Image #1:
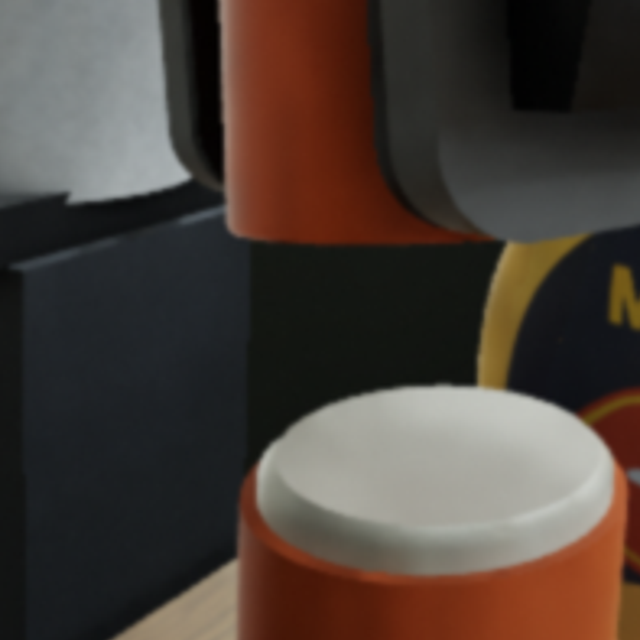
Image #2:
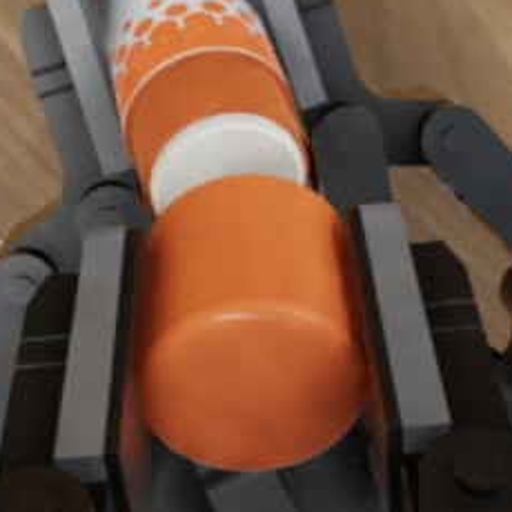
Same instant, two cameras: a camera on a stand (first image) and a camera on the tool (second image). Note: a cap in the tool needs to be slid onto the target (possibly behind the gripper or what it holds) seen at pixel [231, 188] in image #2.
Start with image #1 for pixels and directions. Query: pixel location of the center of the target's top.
(443, 446)
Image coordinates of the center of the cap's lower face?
(456, 215)
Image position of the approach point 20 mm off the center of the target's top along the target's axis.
(459, 149)
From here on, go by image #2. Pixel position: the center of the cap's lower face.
(248, 255)
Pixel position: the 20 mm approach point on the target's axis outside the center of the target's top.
(261, 279)
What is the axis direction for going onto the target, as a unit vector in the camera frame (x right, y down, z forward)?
[-0.24, -0.46, 0.85]
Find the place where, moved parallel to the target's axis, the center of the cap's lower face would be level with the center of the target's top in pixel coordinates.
(226, 187)
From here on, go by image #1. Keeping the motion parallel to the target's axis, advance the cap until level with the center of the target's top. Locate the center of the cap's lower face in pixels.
(443, 441)
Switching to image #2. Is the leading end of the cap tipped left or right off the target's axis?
Right
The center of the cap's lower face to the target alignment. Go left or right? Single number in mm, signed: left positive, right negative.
-0.7
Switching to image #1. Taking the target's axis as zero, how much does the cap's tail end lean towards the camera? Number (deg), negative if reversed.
-9.1
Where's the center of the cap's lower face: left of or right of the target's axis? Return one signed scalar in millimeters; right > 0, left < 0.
0.0
